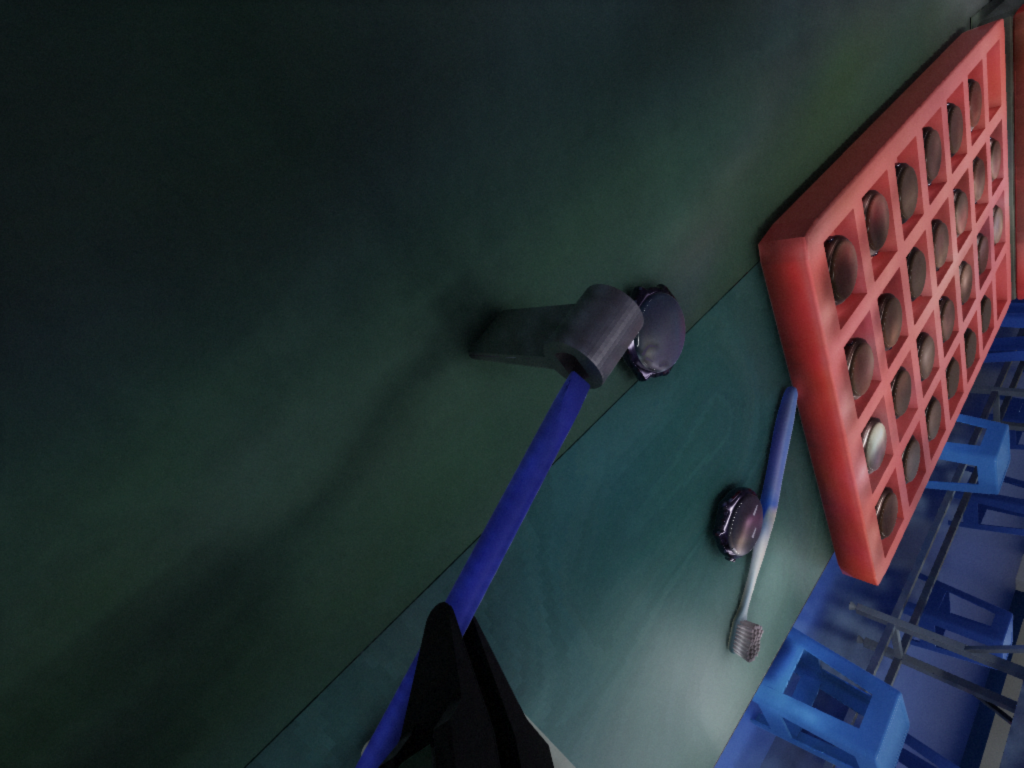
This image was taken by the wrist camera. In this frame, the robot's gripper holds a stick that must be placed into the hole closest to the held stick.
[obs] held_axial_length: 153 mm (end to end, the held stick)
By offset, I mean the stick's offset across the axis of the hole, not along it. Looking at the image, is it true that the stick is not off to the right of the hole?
No
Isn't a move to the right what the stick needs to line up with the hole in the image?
No
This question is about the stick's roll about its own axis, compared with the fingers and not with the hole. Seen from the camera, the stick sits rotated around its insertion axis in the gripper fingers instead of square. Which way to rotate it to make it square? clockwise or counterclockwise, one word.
clockwise
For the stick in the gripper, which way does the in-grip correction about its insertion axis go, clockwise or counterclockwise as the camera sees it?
clockwise
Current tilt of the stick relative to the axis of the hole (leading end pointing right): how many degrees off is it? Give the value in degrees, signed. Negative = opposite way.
-7
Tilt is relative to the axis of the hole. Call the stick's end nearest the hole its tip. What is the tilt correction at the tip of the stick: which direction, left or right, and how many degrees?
Right, 7°
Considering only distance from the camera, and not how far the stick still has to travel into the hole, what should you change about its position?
Move it farther from the camera
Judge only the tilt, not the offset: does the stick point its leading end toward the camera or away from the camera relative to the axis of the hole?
Toward
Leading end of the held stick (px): [581, 377]
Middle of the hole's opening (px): [572, 365]
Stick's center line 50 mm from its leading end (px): [503, 525]
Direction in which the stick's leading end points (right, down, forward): [0.48, -0.82, 0.31]
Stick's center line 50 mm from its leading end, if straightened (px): [485, 512]
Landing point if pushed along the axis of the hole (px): [586, 371]
